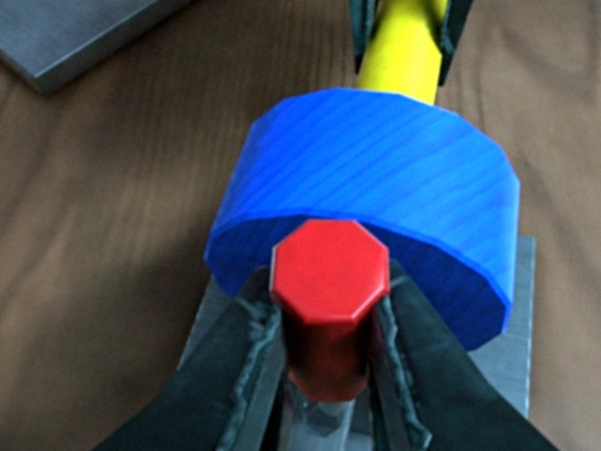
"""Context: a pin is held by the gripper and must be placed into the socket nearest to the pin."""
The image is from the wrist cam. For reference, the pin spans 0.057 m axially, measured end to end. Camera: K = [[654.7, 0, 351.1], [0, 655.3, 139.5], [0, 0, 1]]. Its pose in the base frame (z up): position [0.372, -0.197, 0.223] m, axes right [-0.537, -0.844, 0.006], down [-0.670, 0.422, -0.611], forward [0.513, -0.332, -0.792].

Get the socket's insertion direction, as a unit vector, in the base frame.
[0.00, 0.00, -1.00]
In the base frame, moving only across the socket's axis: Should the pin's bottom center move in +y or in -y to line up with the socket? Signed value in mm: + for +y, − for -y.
2.0
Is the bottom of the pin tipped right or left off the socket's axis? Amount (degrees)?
Left, 1 deg
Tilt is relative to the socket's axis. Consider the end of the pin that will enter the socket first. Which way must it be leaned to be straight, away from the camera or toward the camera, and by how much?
Away from the camera, 2°
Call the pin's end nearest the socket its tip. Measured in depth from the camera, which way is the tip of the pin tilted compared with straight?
Toward the camera
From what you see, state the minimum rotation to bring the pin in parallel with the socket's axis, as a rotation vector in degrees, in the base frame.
[-1, -1, 0]
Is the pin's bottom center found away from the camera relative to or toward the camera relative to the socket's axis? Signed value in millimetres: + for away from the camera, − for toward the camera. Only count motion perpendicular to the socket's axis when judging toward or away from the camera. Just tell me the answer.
-0.5
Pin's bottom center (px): x=333, y=409
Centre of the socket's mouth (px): x=320, y=411
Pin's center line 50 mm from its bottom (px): x=330, y=291
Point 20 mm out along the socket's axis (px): x=317, y=378
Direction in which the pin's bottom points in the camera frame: [-0.01, 0.64, 0.77]
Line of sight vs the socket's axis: 15 deg
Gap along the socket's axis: 2.1 mm
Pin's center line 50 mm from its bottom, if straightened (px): x=327, y=302
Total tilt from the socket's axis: 2 deg
